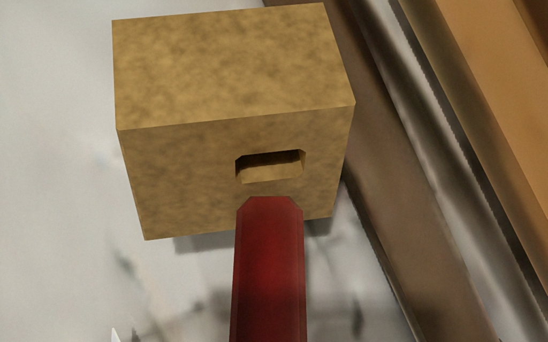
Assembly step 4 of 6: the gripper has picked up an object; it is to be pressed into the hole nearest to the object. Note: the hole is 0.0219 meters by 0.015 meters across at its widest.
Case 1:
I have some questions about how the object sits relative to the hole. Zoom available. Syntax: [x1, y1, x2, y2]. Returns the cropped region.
[150, 82, 410, 342]
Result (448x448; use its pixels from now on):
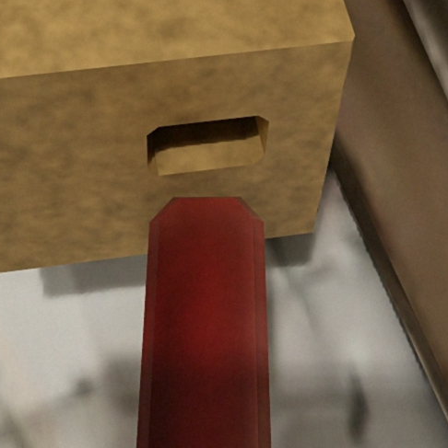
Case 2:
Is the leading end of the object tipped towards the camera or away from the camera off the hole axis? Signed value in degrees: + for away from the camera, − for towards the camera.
+9
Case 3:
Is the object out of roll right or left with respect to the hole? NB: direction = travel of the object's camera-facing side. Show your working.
Across its leading end, its midline runs from [169, 213] to [246, 214]
Matched to the hole, that would run from [169, 212] to [246, 215]
So it's rolled about 2° left
Answer: left
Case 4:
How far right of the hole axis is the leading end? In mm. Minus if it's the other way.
-2.4
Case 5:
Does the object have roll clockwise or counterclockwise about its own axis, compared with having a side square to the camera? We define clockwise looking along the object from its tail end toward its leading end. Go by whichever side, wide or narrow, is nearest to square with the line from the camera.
counterclockwise
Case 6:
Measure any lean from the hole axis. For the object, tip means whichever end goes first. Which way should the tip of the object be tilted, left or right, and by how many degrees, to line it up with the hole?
Left, 10 degrees
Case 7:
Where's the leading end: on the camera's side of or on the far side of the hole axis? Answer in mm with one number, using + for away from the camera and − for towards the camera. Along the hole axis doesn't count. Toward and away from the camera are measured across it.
+13.8
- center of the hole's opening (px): [207, 146]
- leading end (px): [207, 214]
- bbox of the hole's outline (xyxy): [146, 114, 270, 177]
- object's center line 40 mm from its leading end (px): [203, 402]
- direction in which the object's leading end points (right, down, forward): [0.01, -0.73, 0.68]
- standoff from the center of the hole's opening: 5.6 mm
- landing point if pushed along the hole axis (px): [202, 189]
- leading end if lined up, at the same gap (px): [212, 171]
